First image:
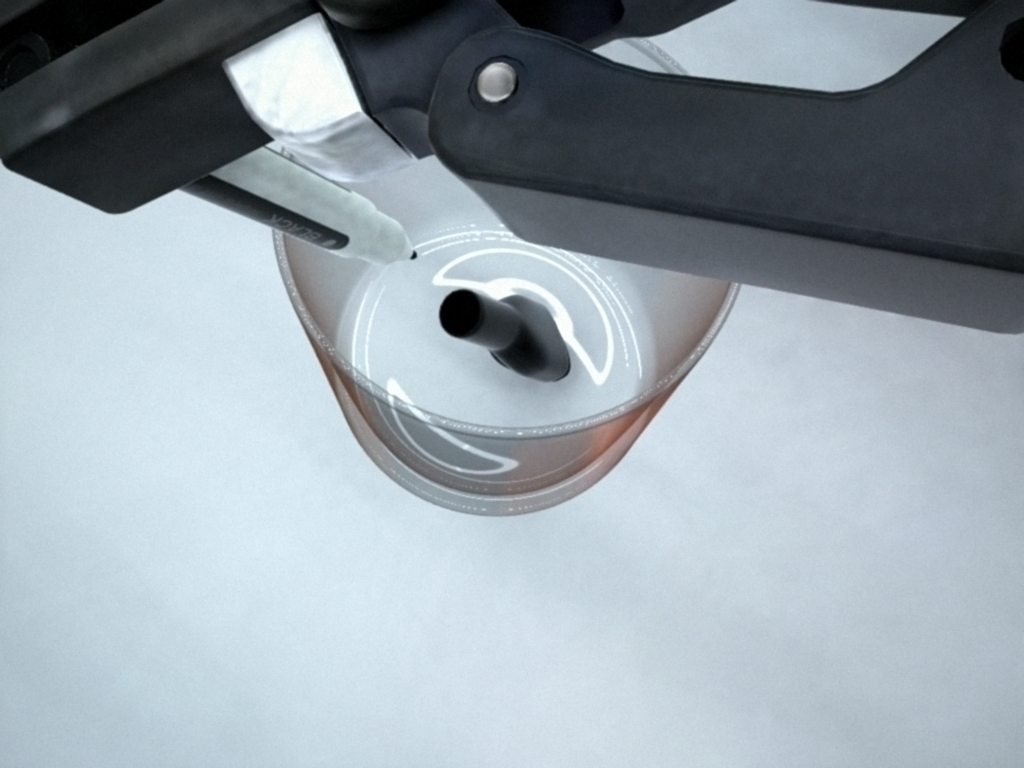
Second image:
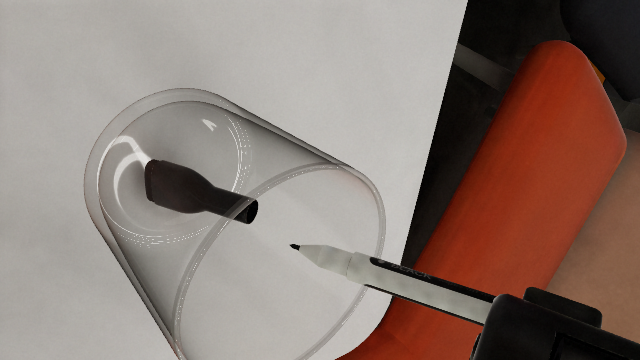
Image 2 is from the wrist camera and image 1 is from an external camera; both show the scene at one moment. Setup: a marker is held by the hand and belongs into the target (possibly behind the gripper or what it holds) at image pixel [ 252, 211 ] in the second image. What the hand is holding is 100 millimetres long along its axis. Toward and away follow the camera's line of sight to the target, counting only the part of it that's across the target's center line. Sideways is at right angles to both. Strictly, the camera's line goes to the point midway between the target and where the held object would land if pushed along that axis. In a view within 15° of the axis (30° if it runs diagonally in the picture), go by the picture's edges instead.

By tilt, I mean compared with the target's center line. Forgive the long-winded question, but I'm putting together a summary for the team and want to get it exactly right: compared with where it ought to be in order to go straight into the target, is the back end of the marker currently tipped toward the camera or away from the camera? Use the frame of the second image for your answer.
Toward
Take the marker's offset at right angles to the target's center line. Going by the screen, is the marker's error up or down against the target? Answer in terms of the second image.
The error is down on the screen.
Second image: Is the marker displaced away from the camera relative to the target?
Yes
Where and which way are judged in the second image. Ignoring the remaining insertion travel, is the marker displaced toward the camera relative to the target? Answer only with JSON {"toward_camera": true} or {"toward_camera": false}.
{"toward_camera": false}
